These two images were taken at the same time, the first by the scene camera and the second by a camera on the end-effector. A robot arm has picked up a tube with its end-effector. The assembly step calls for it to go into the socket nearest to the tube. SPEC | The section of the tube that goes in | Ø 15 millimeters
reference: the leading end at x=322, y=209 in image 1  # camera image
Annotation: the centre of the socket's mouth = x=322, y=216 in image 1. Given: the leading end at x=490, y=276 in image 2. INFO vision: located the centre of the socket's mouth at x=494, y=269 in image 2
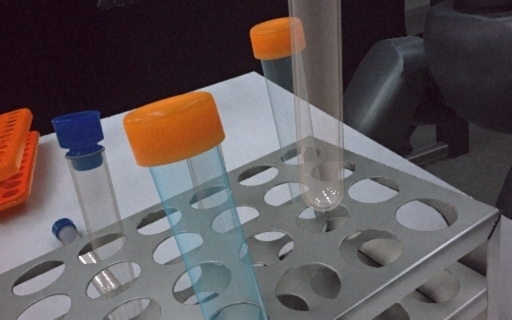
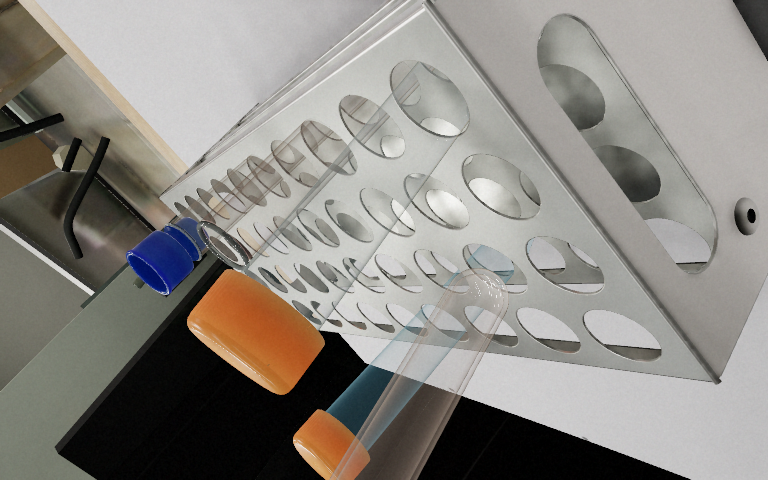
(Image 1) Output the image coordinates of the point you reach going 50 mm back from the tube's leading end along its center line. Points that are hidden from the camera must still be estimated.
x=316, y=62
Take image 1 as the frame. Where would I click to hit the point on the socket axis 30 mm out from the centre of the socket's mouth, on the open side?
x=309, y=138
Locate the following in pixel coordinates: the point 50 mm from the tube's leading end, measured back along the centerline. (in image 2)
x=389, y=451
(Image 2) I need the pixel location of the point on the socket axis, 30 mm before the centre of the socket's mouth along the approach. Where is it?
x=429, y=365
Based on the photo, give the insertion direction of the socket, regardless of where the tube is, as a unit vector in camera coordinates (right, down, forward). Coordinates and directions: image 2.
[0.57, -0.72, 0.40]
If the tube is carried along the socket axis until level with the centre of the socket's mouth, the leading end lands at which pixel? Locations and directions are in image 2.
x=495, y=268
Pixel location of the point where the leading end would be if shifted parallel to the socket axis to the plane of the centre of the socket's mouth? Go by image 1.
x=323, y=215
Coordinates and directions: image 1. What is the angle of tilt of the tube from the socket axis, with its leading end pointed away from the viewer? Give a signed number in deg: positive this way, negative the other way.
-5
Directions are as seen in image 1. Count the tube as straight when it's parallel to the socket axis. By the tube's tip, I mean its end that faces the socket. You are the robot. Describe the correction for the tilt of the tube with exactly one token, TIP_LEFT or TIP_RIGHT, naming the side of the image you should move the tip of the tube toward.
TIP_RIGHT
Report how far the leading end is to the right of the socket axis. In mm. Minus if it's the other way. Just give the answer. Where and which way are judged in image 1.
0.4
